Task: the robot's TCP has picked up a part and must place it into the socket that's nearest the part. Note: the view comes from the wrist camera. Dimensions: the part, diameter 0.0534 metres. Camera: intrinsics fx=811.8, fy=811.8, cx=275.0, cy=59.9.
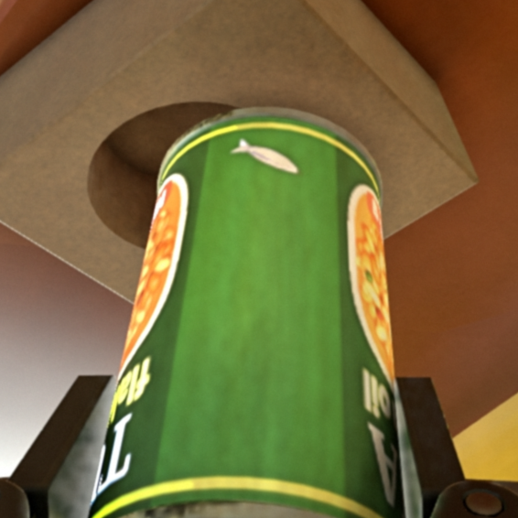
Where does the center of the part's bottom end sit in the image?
(270, 191)

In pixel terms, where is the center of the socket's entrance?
(195, 184)

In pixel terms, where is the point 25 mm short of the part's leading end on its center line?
(264, 274)

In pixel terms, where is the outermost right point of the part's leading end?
(382, 192)

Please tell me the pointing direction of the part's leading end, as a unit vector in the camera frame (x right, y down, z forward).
[0.04, -0.59, 0.81]

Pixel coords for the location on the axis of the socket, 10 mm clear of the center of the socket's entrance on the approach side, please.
(196, 213)

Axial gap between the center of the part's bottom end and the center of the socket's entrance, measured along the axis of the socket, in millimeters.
13.1 mm

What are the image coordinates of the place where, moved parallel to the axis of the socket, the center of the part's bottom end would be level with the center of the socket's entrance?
(264, 154)

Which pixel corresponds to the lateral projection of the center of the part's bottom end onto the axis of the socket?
(196, 222)

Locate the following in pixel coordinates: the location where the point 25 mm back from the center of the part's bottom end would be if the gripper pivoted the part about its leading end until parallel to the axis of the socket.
(281, 274)

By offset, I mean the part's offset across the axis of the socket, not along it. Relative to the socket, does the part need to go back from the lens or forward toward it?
Back from the lens, 8.0 mm.

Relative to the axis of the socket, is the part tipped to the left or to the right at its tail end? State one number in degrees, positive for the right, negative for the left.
-8.6

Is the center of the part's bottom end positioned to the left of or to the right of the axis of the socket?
Right

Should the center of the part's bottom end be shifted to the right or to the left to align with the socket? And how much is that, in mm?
18.3 mm left
